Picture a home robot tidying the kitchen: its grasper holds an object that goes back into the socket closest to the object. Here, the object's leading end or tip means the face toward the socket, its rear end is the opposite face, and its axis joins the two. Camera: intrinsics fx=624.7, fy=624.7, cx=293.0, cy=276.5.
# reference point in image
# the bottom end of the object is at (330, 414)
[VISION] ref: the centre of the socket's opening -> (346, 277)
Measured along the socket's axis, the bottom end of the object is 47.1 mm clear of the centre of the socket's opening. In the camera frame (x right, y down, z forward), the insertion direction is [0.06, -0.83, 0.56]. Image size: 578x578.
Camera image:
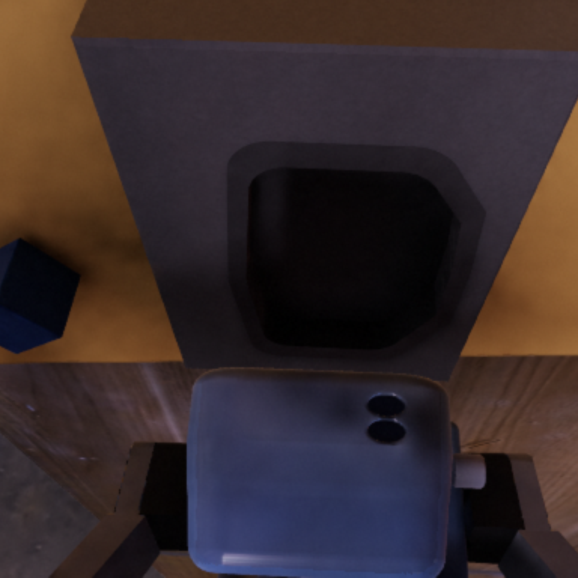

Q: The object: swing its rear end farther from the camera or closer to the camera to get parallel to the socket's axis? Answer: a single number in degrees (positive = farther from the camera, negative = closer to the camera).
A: -11
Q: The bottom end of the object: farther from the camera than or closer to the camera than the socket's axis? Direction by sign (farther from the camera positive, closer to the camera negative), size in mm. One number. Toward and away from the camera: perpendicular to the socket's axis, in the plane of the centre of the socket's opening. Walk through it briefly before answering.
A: Leading end at (330, 414), socket at (346, 277)
Gap along the axis ≈ 47.1 mm
Pushed straight in, it lands at (335, 246)
Its miss has a component of 30.9 px closer to the camera
Scale that way ≈ 2.12 px/mm
Offset = 30.9 / 2.12 = 14.6 mm
Final answer: -14.6
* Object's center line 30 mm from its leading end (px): (327, 562)
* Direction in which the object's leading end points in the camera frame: [0.04, -0.92, 0.40]
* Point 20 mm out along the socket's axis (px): (344, 339)
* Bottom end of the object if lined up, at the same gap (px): (343, 437)
